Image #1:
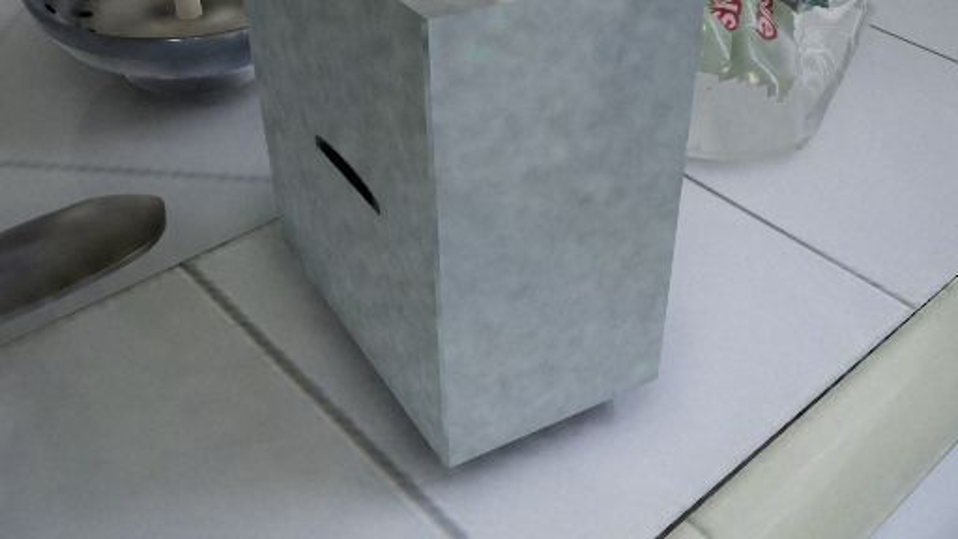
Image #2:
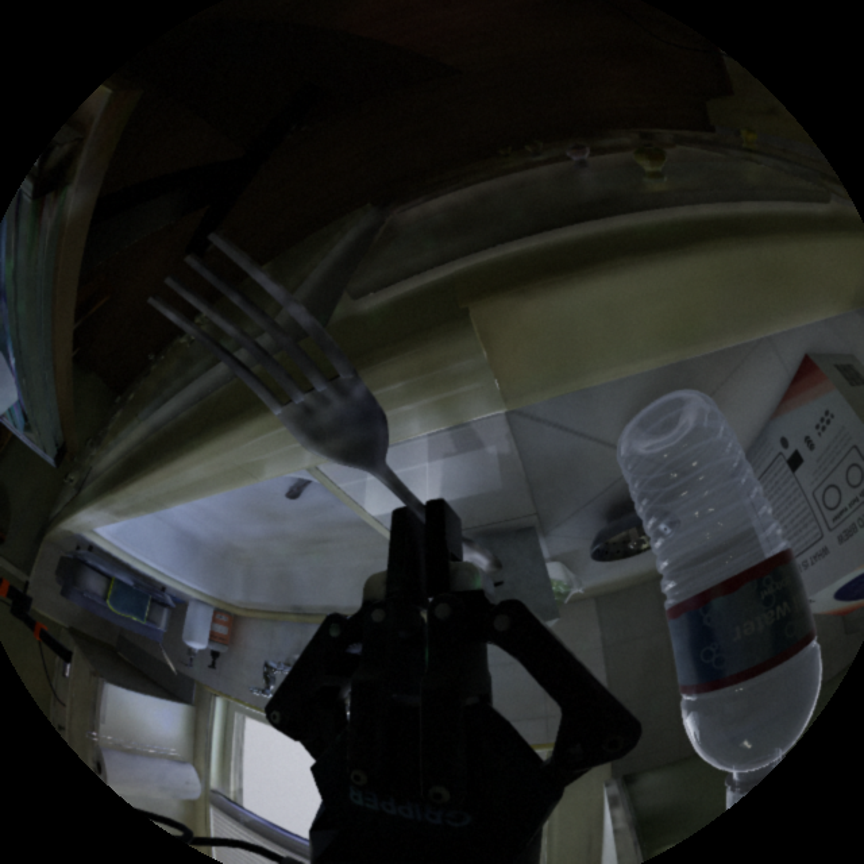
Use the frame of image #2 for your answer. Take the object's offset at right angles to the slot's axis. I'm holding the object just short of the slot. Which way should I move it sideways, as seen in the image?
Left.
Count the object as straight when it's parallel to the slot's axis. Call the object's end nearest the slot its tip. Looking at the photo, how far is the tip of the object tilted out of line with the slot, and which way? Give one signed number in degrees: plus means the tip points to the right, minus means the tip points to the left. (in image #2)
15°
